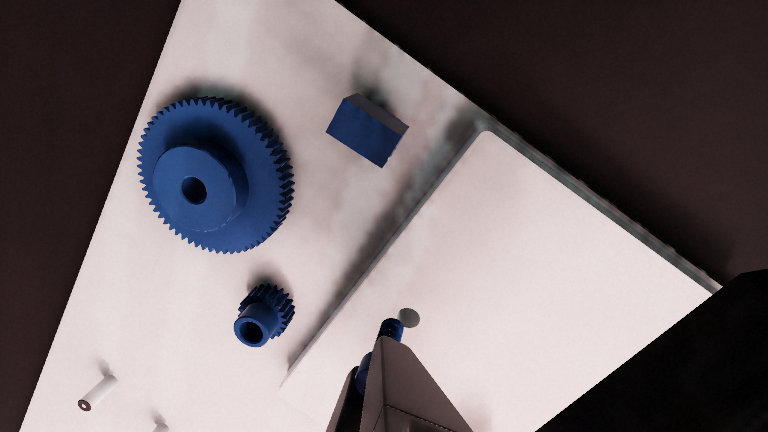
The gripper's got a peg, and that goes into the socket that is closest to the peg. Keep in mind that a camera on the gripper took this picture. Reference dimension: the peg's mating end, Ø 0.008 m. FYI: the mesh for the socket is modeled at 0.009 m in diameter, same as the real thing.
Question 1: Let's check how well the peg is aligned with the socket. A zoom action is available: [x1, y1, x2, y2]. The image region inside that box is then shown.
[330, 250, 450, 370]
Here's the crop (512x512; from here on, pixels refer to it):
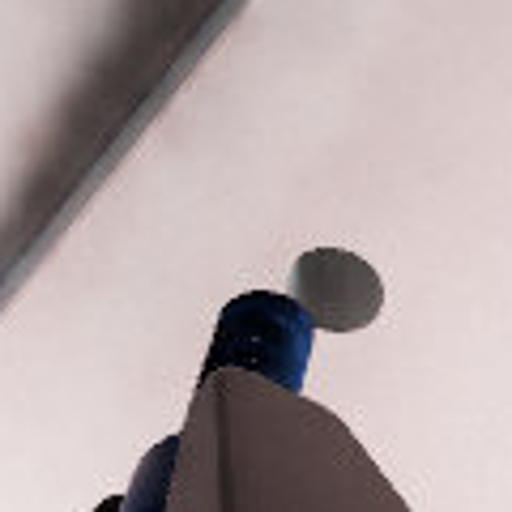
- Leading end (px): (266, 328)
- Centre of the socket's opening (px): (333, 290)
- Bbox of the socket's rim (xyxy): [285, 249, 382, 332]
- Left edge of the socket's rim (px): (285, 276)
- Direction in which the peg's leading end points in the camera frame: [0.19, -0.37, 0.91]
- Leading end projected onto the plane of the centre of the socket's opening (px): (299, 217)
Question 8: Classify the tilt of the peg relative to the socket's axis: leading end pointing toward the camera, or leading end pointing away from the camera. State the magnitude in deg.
0 degrees
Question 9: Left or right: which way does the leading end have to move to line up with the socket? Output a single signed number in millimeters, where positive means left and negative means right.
-5
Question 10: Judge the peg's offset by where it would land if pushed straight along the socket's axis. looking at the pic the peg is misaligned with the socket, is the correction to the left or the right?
to the right
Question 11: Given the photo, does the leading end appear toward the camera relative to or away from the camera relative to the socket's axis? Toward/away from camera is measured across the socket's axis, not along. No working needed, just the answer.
Toward
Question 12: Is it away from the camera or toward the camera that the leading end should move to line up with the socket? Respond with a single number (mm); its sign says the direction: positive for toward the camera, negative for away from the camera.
-7
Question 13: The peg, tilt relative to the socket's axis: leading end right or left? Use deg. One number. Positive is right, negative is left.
0
